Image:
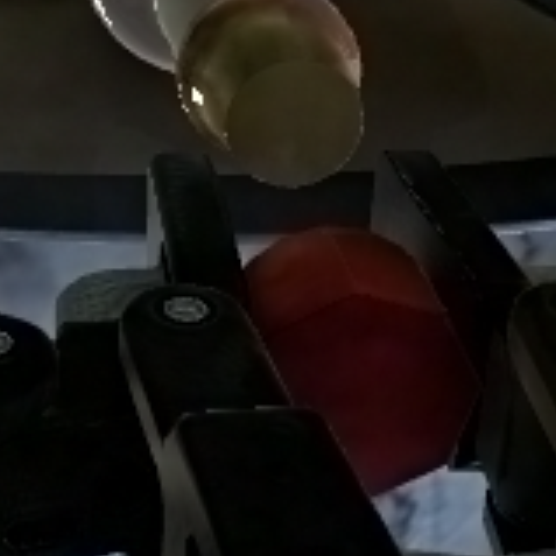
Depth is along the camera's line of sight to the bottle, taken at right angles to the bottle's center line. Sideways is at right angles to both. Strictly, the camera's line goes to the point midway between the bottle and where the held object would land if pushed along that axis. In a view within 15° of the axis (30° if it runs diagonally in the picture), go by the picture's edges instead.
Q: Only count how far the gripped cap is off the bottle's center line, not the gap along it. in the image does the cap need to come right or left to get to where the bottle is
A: right
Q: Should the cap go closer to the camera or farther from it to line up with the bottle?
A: Closer
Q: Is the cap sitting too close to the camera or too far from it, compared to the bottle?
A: Too far
